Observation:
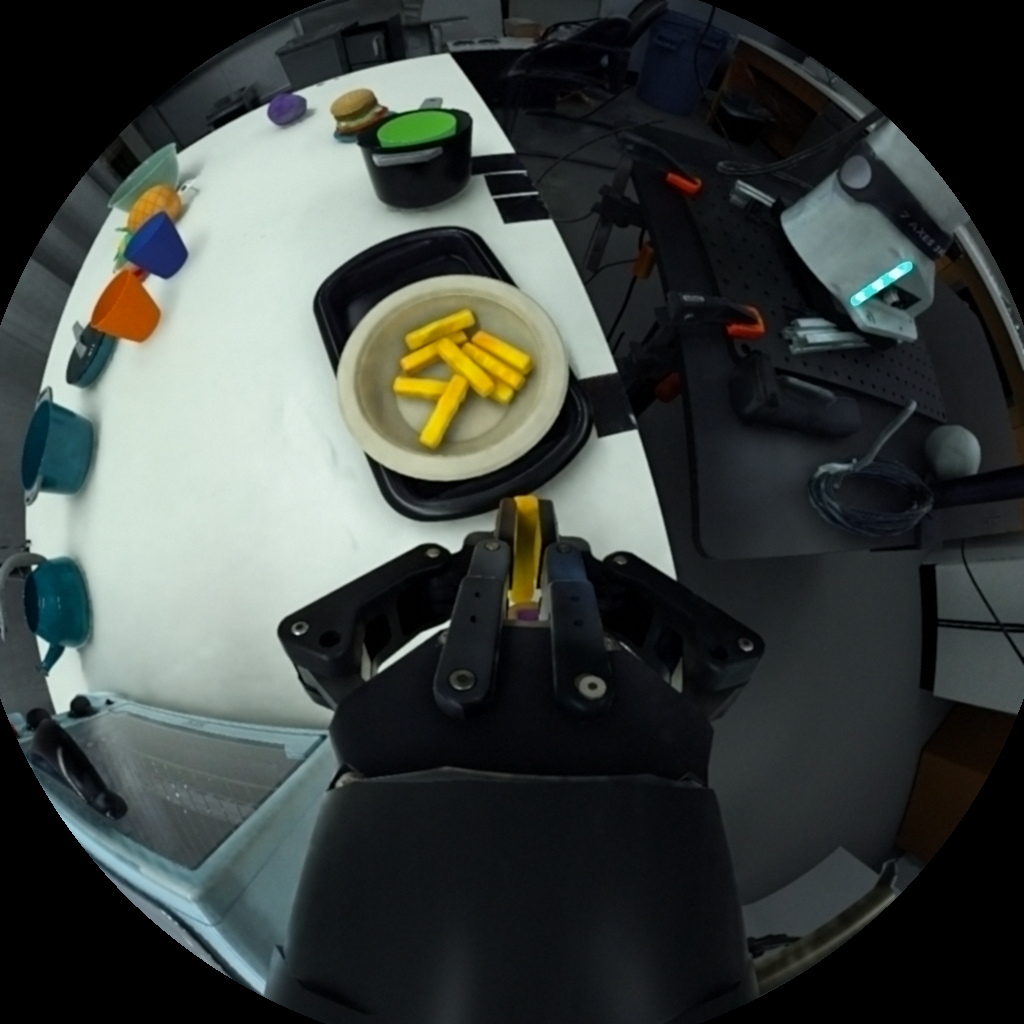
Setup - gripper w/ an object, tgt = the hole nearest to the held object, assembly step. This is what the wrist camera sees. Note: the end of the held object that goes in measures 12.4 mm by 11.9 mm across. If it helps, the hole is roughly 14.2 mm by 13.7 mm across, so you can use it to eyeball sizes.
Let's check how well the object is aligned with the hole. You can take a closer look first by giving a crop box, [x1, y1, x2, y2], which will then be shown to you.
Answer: [430, 500, 600, 670]
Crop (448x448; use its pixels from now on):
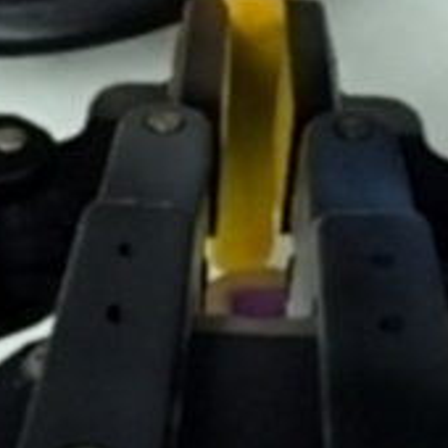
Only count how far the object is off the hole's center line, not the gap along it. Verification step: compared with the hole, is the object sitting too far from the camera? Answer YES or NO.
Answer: NO
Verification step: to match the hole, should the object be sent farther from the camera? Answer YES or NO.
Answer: YES
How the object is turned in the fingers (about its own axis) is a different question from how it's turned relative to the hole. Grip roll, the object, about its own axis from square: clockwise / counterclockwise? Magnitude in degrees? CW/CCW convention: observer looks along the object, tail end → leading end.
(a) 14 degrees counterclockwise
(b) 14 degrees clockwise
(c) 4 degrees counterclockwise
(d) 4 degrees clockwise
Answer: a
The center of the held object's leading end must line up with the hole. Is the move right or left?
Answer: Right
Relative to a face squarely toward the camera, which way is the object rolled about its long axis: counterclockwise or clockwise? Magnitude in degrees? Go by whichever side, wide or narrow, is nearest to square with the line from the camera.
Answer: 16 degrees counterclockwise
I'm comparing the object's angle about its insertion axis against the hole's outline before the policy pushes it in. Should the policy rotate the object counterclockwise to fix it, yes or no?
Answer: No.
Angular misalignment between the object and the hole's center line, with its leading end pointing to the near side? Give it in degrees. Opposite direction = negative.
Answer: 0
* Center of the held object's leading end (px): (235, 255)
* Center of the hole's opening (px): (266, 314)
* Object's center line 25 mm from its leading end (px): (244, 147)
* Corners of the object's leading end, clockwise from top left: (201, 239), (257, 234), (271, 271), (213, 278)
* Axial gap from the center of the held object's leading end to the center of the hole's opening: 19.2 mm
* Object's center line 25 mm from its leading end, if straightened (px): (246, 147)
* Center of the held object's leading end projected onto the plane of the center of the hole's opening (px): (228, 326)
